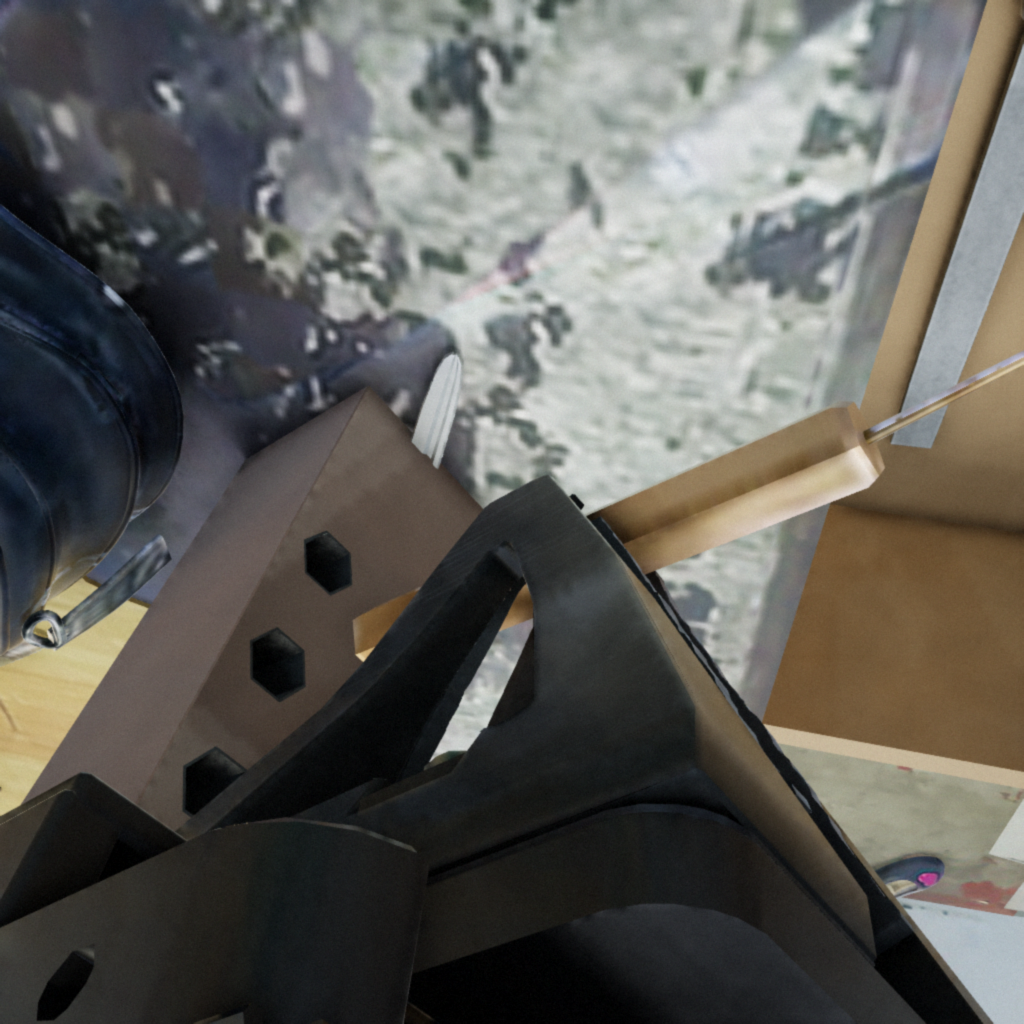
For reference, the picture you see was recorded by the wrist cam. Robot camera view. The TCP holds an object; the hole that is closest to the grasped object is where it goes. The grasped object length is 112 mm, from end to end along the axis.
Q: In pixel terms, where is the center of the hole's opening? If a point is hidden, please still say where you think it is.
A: (278, 664)

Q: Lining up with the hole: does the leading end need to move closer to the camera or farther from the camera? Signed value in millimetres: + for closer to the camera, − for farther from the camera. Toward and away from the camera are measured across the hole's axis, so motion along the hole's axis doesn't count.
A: -3.0

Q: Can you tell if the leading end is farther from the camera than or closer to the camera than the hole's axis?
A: Closer

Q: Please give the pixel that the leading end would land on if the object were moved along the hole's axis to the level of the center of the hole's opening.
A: (270, 684)

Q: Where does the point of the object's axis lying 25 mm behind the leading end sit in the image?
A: (498, 590)

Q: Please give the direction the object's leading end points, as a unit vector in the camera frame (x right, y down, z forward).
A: [-0.77, 0.37, 0.52]

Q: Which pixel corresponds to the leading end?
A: (372, 643)

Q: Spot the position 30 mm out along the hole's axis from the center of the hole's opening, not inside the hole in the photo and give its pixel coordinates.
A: (404, 612)

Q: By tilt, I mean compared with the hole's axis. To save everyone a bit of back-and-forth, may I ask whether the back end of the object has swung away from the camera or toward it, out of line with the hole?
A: Away

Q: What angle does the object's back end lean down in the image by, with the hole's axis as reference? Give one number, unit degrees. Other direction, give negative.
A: -1

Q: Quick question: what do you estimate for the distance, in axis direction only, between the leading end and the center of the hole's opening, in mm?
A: 24.5

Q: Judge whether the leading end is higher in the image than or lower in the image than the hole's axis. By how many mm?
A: 2.6 mm lower
